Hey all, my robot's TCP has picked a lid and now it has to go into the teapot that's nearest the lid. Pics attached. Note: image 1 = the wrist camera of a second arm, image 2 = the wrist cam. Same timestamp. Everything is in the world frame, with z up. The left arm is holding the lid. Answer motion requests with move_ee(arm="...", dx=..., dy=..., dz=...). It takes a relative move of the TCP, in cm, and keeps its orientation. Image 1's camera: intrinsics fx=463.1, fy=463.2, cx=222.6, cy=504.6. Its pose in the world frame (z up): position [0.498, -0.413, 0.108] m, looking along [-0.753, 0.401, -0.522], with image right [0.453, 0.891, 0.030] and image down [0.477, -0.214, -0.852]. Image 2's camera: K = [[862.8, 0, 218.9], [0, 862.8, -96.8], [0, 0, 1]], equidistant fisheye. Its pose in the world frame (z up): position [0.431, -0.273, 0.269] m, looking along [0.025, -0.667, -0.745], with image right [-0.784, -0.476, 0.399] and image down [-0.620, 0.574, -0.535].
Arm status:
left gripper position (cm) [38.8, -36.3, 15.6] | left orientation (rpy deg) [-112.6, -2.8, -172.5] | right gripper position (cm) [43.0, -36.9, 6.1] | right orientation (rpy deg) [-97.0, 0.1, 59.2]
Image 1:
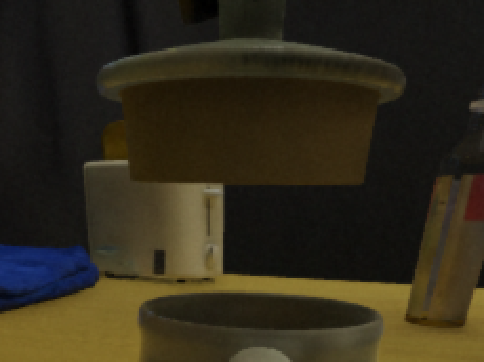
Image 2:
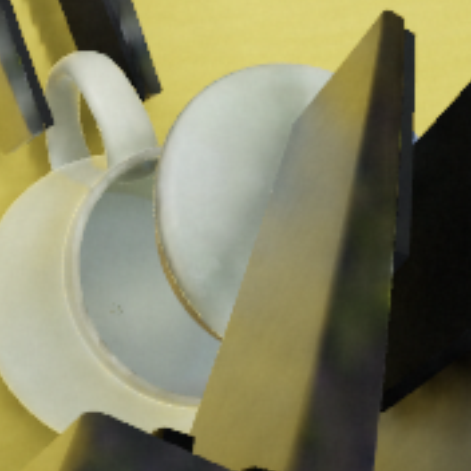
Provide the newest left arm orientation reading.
[-112.6, -2.8, -172.5]
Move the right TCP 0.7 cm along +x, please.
move_ee(arm="right", dx=0.7, dy=0.0, dz=0.0)
